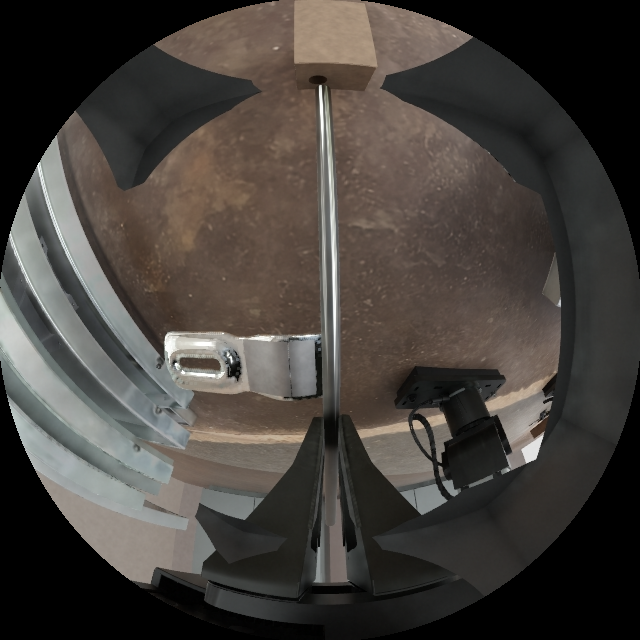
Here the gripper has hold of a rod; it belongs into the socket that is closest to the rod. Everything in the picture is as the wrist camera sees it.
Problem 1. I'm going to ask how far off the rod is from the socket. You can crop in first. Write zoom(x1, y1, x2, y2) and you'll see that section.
zoom(280, 50, 380, 150)
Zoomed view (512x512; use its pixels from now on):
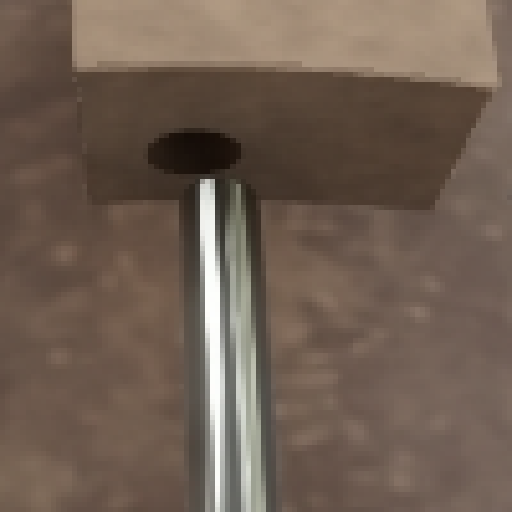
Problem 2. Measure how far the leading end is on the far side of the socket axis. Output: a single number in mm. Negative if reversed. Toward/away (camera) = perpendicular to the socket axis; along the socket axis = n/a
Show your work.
Leading end at (218, 196), socket at (193, 153)
Gap along the axis ≈ 4.9 mm
Pushed straight in, it lands at (216, 160)
Its miss has a component of 7.9 px further from the camera
Scale that way ≈ 5.15 px/mm
Offset = 7.9 / 5.15 = 1.5 mm
Answer: 1.5
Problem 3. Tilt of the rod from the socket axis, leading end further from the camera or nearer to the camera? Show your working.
If it were straight, the rod would be seen about 57° from end-on
It's seen about 41° from end-on
Its tail end leans 57 - 41 = 16° nearer to the camera, so its leading end points further from the camera
Answer: Further
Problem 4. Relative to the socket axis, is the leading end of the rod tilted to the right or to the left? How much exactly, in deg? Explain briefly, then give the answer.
Leading end at (218, 196)
30 mm back along its center line: (229, 411)
If it were straight, that would be at (231, 452)
The difference has a component of 0.3 px to the left
At about 11.79 px/mm, that's 0.3 / 11.79 = 0.0 mm
Its tail end leans asin(0.0 / 30) = 0° that way
Answer: 0 degrees
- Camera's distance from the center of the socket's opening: 12.7 cm
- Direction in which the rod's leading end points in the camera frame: [-0.03, -0.98, -0.19]
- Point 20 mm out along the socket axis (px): (201, 312)
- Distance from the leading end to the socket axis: 2.6 mm
